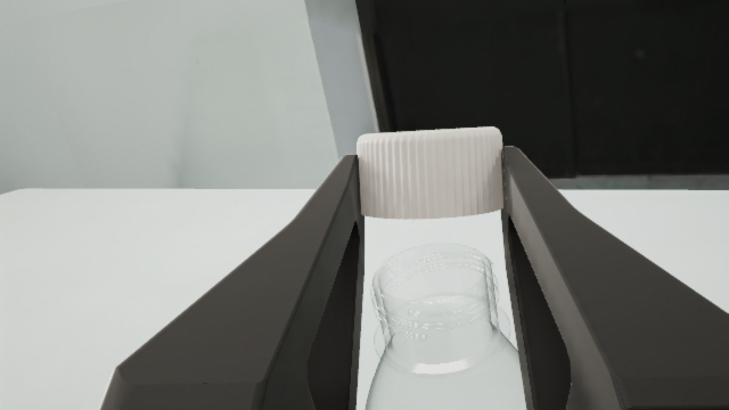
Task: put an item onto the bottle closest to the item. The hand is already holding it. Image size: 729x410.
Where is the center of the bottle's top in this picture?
[430, 271]
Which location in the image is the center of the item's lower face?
[431, 208]
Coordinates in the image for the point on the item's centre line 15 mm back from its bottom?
[428, 139]
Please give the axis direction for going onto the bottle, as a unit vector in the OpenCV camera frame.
[0.18, 0.90, 0.39]
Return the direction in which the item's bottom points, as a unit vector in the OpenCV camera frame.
[0.06, 0.99, 0.12]
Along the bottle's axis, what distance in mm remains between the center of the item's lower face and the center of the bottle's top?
15.6 mm
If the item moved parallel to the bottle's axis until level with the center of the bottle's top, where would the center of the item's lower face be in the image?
[441, 270]
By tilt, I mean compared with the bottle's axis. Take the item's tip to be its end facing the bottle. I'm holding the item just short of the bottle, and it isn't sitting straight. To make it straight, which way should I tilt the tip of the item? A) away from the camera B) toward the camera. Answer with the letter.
A
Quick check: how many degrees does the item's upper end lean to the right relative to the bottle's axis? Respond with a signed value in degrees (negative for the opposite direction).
7
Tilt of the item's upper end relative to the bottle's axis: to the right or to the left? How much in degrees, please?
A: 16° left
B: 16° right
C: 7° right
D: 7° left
C
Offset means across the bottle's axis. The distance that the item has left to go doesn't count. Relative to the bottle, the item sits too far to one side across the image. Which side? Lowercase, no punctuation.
right
